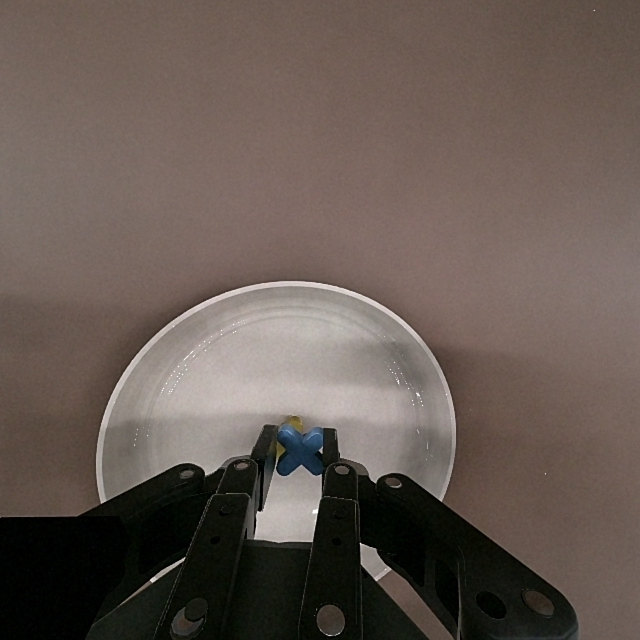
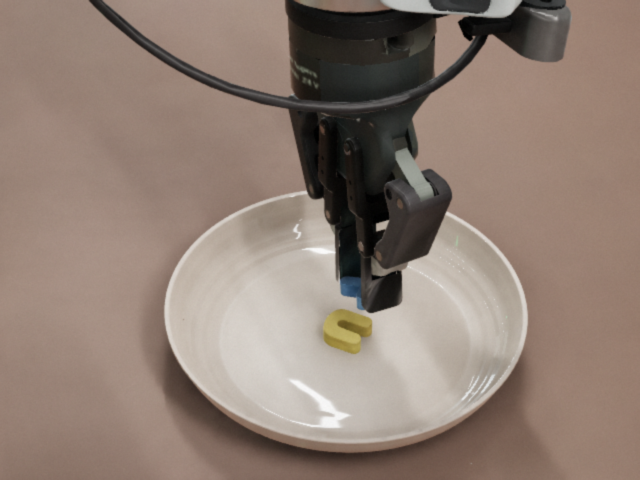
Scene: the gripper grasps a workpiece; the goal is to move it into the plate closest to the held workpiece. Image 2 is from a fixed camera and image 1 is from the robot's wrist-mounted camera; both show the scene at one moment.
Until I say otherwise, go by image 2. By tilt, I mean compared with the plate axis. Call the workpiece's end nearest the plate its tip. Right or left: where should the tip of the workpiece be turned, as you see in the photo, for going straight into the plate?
left
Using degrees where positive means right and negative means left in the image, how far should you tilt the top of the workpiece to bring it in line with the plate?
4°
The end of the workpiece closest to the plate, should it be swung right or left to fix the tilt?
It should be swung left.
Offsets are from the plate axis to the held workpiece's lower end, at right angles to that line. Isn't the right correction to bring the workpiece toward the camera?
Yes
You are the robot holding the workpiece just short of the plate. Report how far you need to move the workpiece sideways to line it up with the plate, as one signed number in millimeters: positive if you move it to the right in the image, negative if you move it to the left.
-11.9 mm
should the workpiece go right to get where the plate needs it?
no
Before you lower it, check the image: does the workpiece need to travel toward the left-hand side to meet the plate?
Yes
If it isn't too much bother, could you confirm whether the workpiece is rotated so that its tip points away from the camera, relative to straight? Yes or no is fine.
No
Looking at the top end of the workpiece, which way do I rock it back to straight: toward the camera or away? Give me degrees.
Toward the camera, 9°
